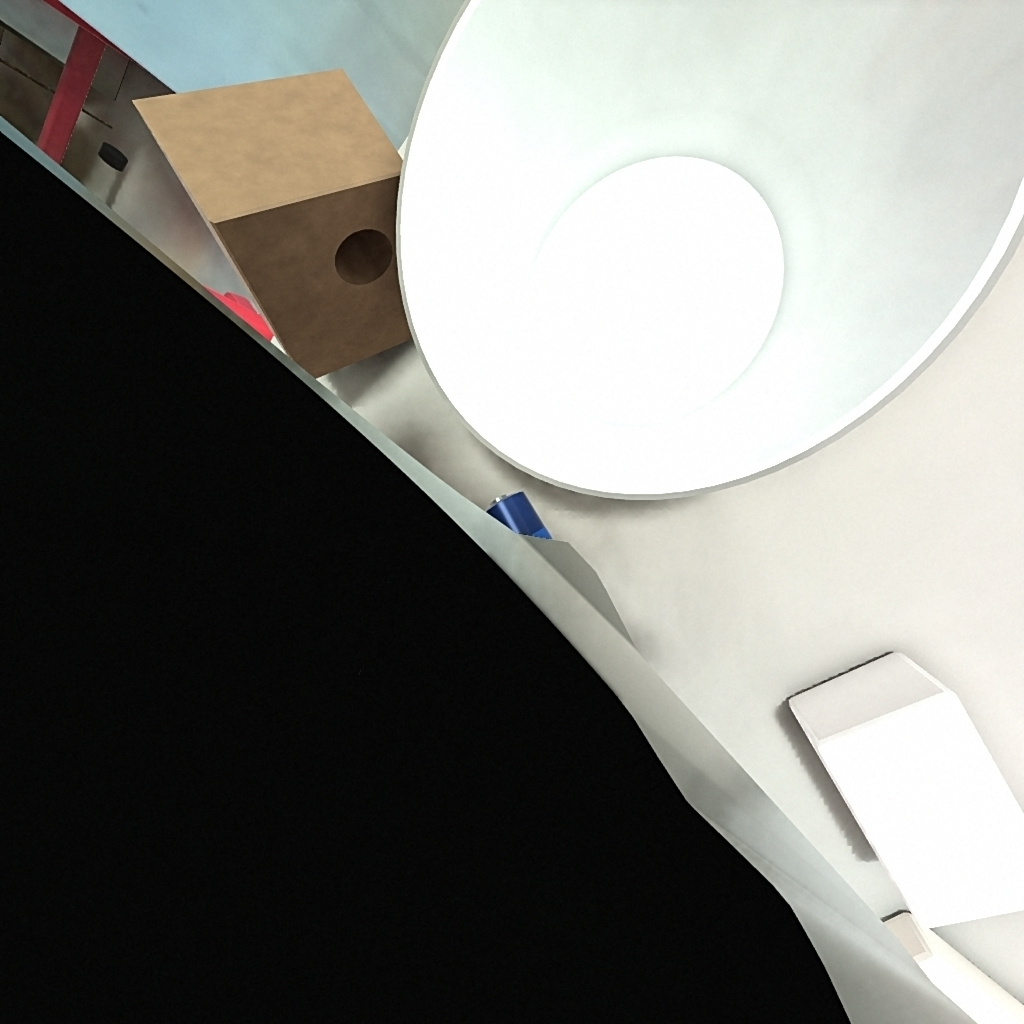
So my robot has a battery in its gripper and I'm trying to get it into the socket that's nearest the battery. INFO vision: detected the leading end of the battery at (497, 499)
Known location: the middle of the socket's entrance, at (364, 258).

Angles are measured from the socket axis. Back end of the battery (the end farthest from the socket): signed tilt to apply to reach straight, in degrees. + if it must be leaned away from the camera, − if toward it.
5°
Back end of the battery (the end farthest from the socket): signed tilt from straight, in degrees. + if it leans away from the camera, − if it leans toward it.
-5°
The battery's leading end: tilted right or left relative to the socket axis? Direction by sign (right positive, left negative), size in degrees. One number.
+1
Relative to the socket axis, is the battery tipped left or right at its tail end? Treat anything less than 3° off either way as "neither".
neither
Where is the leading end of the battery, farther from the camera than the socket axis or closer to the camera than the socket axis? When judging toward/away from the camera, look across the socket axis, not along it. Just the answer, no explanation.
closer
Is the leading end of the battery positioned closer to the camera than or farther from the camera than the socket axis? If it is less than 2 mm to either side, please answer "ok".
closer
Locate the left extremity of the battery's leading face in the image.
(479, 511)
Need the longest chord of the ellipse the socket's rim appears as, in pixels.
62
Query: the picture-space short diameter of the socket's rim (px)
52
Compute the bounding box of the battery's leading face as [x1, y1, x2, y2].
[479, 487, 516, 511]
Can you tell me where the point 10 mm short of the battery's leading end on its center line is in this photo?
(517, 530)
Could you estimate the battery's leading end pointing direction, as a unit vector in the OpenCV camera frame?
[-0.52, -0.84, 0.12]
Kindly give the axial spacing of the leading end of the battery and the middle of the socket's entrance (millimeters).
82.3
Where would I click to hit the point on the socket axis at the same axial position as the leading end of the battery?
(515, 490)
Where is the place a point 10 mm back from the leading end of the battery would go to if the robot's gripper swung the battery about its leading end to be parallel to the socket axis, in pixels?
(517, 530)
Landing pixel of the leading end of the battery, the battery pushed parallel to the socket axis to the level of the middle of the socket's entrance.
(337, 253)
